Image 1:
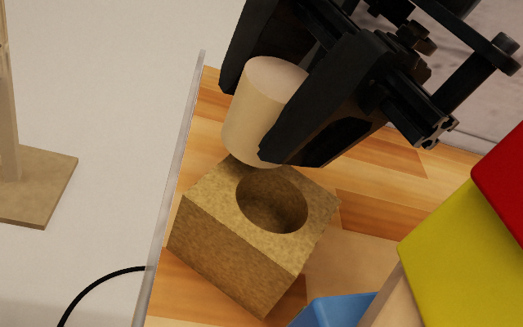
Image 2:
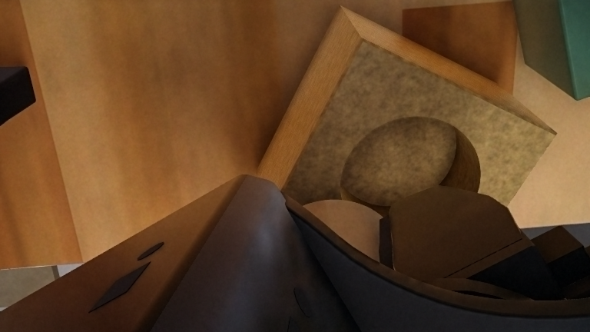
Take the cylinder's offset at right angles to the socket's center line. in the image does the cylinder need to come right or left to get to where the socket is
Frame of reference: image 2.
right
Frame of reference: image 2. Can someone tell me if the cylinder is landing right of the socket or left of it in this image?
It's landing left of it.
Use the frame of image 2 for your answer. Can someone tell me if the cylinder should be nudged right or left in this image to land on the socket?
It should be nudged right.
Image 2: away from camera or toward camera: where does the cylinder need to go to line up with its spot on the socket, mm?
toward camera, 5.7 mm
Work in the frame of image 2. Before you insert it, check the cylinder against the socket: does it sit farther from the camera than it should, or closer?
Farther
